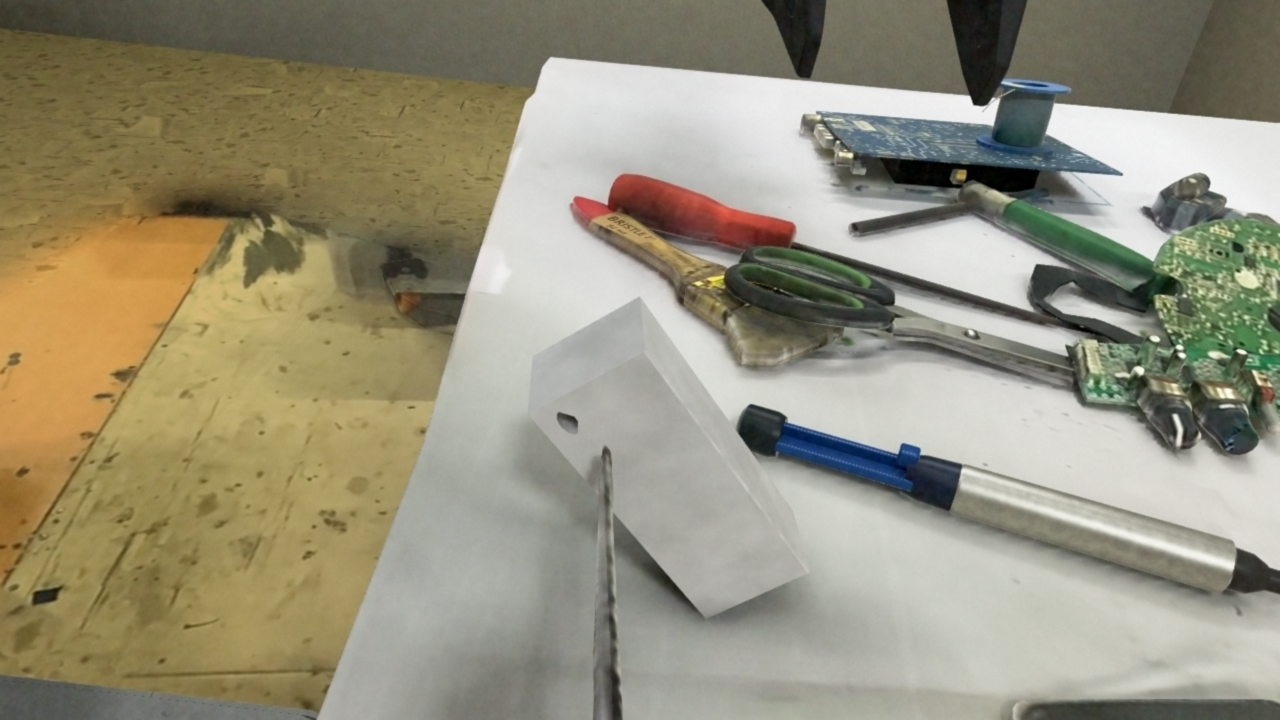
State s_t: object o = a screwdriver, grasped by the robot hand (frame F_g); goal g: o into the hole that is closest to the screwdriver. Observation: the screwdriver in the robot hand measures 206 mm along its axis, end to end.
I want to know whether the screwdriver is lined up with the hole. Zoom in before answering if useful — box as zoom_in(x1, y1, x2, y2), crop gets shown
zoom_in(500, 380, 680, 560)
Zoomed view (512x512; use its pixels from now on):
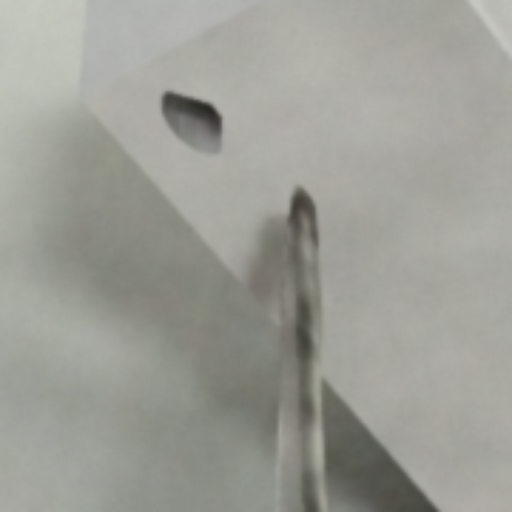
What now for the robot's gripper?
Swing the screwdriver's back end 3° to the far side, pivoting on its leading end. Shift the screwdriver 9.0 mm left. Then push it straight in.
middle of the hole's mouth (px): (195, 121)
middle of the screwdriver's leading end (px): (303, 194)
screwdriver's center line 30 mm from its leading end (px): (302, 439)
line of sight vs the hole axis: 37°
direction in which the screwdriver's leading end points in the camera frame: [-0.03, -0.51, 0.86]
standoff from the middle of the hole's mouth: 10.2 mm
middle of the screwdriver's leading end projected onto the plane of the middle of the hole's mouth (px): (300, 119)
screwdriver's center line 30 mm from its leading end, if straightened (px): (311, 453)
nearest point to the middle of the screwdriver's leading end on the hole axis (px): (193, 196)
